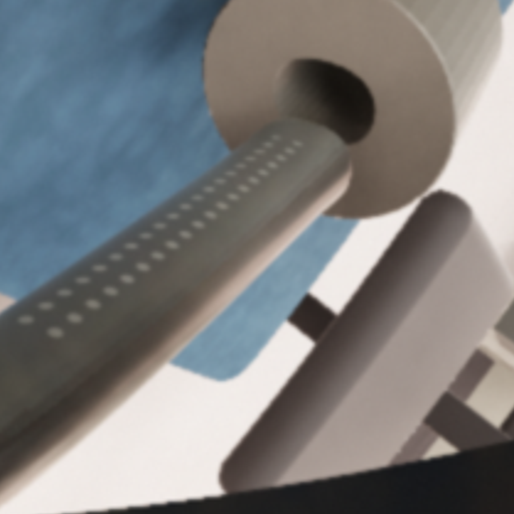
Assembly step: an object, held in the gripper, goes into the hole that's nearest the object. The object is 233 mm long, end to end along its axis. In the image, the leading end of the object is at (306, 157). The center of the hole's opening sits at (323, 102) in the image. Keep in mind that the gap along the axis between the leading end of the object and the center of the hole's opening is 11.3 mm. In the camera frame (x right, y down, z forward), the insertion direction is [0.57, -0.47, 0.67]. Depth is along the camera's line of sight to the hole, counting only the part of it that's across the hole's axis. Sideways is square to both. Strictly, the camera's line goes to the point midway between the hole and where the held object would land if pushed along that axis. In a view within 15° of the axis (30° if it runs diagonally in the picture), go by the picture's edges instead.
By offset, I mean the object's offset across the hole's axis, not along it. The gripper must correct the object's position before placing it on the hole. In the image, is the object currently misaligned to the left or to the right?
To the right
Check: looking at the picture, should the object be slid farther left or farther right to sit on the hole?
Farther left
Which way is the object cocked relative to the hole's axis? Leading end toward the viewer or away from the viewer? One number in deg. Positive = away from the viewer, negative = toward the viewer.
12
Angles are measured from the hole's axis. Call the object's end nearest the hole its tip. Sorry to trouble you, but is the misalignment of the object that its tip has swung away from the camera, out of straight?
Yes
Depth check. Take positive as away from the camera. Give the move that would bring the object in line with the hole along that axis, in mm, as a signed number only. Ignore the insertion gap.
-6.7
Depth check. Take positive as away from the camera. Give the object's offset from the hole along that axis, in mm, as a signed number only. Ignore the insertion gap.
+6.7
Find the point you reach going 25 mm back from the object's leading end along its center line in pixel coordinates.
(263, 193)
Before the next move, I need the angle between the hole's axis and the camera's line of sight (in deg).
35
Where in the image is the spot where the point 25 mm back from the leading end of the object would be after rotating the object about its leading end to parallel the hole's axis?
(258, 216)
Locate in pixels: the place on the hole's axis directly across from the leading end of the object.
(304, 124)
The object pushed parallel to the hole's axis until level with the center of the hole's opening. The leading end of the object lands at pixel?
(324, 134)
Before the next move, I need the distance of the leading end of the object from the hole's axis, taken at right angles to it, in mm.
8.4
